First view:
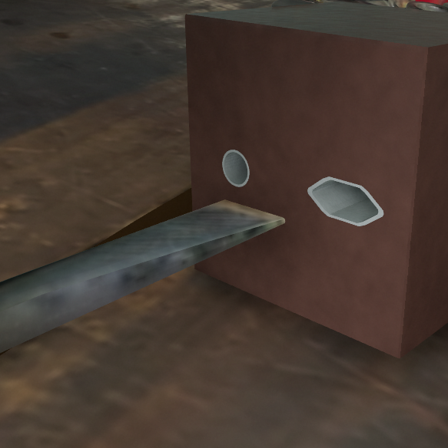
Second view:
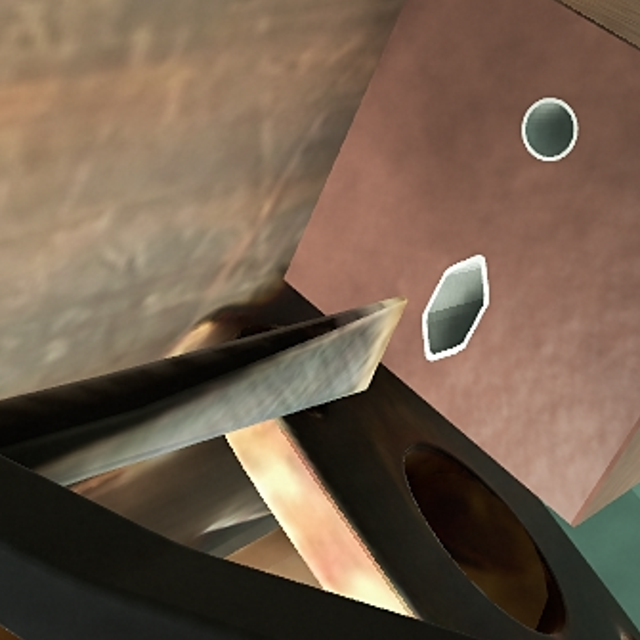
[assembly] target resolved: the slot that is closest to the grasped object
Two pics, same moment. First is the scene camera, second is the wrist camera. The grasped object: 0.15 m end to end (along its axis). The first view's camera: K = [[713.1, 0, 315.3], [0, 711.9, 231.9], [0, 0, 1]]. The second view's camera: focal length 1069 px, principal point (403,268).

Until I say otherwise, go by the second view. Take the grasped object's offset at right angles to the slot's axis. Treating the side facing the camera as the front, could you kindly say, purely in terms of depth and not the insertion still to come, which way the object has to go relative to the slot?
Toward the back
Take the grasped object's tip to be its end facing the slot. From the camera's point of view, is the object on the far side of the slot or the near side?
The near side
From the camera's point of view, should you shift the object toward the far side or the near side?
The far side
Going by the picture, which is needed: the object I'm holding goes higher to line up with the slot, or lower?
higher
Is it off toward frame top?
No
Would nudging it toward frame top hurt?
No
